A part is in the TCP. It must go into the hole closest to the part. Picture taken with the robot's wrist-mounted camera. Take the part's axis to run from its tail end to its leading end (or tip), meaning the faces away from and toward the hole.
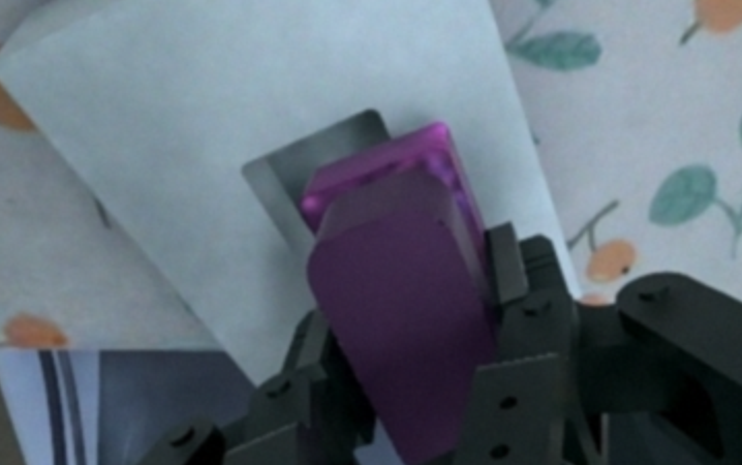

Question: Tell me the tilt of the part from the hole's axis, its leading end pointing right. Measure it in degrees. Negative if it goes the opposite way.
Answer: +7.7

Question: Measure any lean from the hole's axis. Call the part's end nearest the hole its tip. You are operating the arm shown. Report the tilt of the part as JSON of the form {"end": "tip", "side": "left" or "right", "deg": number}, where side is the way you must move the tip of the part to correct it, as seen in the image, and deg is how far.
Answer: {"end": "tip", "side": "left", "deg": 7.7}

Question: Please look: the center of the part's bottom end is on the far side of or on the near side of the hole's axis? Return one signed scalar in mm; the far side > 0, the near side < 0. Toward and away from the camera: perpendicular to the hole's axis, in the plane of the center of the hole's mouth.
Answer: 0

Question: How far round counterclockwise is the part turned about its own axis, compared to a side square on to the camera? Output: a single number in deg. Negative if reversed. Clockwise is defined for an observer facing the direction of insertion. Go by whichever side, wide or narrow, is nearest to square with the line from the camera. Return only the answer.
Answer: +22.7

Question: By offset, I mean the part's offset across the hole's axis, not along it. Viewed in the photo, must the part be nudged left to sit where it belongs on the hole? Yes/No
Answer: Yes

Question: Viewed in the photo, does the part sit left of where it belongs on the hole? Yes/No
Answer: No

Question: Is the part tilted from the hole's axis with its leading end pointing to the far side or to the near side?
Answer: far side

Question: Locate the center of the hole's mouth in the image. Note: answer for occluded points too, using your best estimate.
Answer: [366, 244]

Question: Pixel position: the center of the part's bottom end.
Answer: [428, 266]

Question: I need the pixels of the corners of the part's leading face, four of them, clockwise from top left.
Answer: [309, 170], [445, 118], [531, 350], [414, 386]

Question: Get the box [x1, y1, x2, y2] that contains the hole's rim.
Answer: [236, 105, 470, 352]

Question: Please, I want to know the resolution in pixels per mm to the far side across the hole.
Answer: 3.2

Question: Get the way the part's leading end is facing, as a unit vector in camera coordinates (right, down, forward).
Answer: [0.02, -0.51, 0.86]

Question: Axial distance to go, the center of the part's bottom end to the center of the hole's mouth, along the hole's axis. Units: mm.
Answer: 15 mm

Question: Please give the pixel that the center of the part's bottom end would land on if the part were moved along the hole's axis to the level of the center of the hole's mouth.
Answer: [419, 233]

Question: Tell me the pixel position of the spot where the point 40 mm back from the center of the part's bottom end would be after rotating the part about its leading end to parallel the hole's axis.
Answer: [457, 384]
